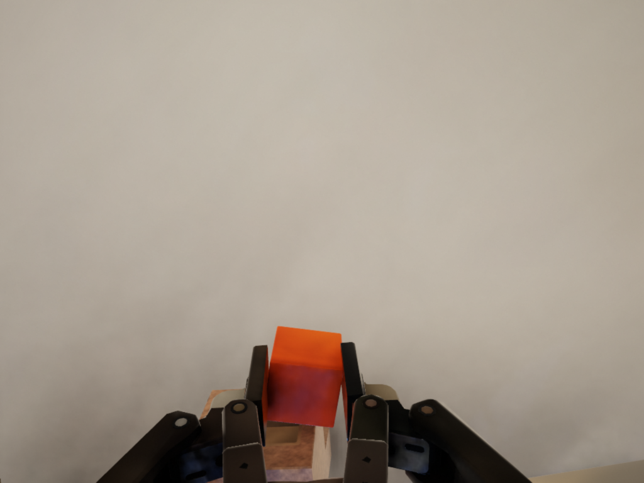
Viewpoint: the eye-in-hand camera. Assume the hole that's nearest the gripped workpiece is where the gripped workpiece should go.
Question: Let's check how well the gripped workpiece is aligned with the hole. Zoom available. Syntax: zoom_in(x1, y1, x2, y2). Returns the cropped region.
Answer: zoom_in(220, 253, 450, 483)
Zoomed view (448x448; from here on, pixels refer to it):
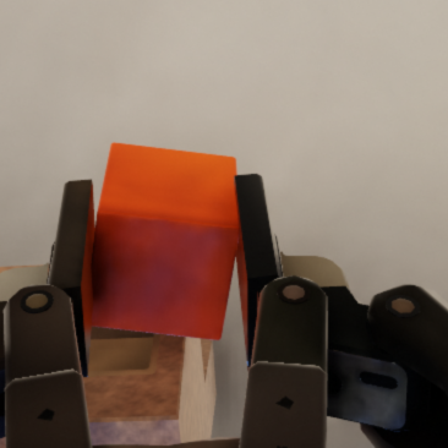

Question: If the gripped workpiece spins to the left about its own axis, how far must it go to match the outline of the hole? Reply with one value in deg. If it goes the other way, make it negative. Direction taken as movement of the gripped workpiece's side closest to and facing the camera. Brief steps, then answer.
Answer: Across its leading end, its midline runs from (91, 283) to (220, 298)
Matched to the hole, that would run from (92, 281) to (220, 299)
So it's rolled about 2° to the right
So: 2

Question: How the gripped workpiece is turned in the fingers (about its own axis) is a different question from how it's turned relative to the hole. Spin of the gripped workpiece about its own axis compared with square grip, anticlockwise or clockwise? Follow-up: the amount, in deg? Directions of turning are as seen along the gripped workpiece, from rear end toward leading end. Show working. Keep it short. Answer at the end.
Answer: Across its leading end, its midline runs from (91, 283) to (220, 298)
Square in the fingers, that would run from (91, 285) to (219, 296)
So it's rolled about 3° clockwise
So: clockwise, 3 degrees

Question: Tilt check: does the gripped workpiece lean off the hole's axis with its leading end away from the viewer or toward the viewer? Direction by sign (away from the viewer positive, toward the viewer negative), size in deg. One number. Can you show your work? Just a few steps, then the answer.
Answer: Leading end at (156, 290)
20 mm back along its center line: (166, 216)
If it were straight, that would be at (147, 215)
The difference has a component of 2.4 px toward the viewer
At about 2.43 px/mm, that's 2.4 / 2.43 = 1.0 mm
Its rear end leans asin(1.0 / 20) = 3° that way, so its leading end points away from the viewer
So: 3

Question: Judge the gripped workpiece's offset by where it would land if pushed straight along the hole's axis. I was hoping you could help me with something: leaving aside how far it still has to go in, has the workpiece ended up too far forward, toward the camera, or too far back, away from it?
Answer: forward

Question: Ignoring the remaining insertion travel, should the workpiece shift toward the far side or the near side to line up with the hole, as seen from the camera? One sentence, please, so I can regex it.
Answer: It should shift toward the far side.

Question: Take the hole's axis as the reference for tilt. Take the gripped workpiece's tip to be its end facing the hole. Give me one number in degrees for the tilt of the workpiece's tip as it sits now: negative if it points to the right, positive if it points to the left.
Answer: +12°

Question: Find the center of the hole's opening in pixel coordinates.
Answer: (90, 324)

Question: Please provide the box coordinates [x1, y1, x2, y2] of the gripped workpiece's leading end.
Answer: [83, 244, 221, 343]

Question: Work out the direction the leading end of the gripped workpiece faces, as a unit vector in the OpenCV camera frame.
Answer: [-0.13, 0.94, 0.32]

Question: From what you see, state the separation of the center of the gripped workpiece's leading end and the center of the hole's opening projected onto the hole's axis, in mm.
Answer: 14.3 mm

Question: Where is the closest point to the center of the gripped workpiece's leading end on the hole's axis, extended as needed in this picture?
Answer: (83, 274)

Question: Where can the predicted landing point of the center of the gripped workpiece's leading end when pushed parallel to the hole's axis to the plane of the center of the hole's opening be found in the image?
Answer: (161, 341)
